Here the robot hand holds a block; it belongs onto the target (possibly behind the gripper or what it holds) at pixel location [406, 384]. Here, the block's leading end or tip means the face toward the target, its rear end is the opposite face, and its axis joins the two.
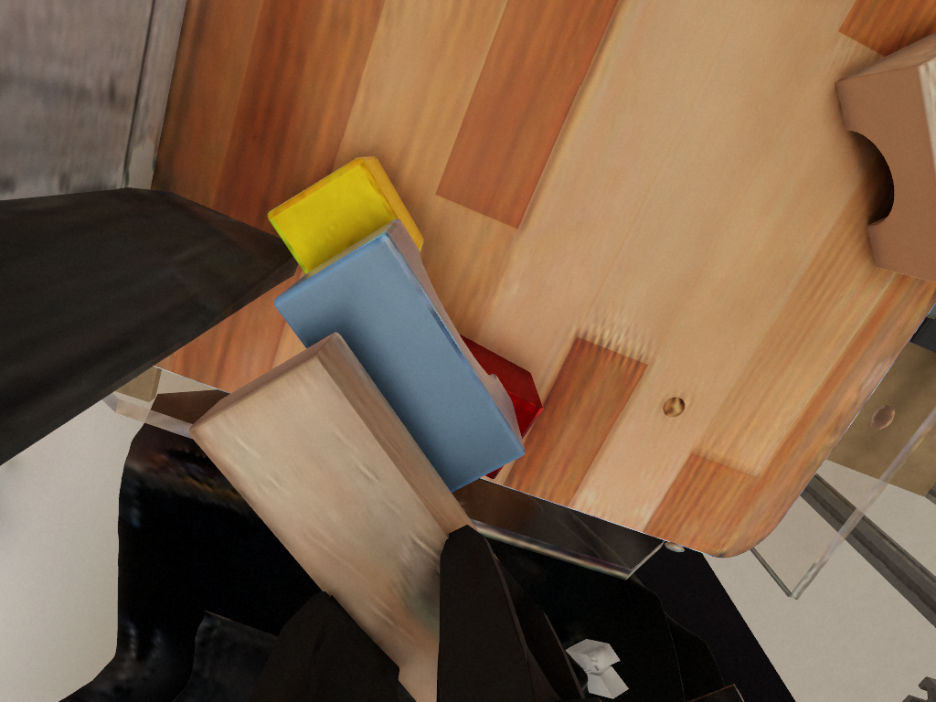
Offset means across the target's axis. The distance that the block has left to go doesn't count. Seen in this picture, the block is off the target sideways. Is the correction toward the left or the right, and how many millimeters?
Toward the left, 4.1 mm
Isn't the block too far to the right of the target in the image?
Yes
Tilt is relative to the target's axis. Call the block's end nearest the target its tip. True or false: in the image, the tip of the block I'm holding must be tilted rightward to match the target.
False
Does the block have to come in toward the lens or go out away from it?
in
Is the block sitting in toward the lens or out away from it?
out
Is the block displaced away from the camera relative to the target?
Yes
